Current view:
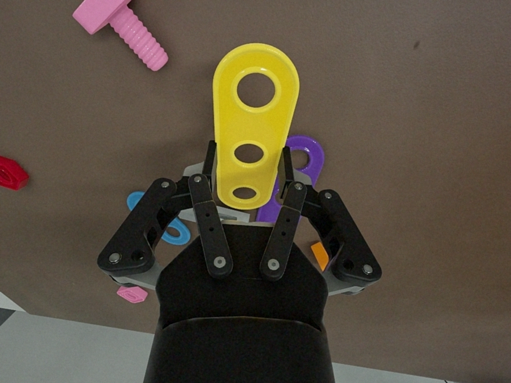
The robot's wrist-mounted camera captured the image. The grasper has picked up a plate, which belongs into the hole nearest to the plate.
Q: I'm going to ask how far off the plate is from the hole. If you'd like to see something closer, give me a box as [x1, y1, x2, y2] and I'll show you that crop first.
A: [110, 0, 360, 250]
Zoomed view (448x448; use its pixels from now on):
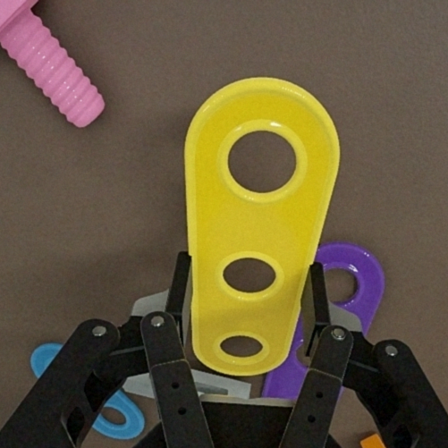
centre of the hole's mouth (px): (188, 384)
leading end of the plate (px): (238, 373)
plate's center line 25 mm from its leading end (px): (241, 348)
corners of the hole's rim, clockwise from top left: (150, 370), (229, 389), (226, 398), (147, 378)
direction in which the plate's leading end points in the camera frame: [-0.10, 0.60, 0.79]
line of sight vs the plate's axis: 33°
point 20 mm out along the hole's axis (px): (185, 373)
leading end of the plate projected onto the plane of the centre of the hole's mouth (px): (237, 388)
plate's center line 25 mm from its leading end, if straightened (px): (239, 356)

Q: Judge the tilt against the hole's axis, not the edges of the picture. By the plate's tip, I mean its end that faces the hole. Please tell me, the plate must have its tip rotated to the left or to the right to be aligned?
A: To the right.

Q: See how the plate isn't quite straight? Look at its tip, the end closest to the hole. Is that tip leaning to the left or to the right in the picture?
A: Left

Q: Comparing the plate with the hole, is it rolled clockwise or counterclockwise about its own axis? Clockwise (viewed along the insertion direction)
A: counterclockwise

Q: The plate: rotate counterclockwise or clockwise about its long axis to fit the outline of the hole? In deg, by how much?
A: 12° clockwise

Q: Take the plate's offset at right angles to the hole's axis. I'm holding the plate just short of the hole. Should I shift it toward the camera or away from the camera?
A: I should shift it away from the camera.

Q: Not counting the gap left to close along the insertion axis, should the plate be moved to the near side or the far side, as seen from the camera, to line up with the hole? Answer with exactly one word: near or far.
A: far

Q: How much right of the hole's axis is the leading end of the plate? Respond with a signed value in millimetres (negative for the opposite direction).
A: +31

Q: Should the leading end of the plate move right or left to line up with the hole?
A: left

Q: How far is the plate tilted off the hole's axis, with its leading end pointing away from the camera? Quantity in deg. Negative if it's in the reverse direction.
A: -12

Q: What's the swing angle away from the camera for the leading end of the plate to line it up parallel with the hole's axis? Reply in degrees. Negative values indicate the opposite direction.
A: +12
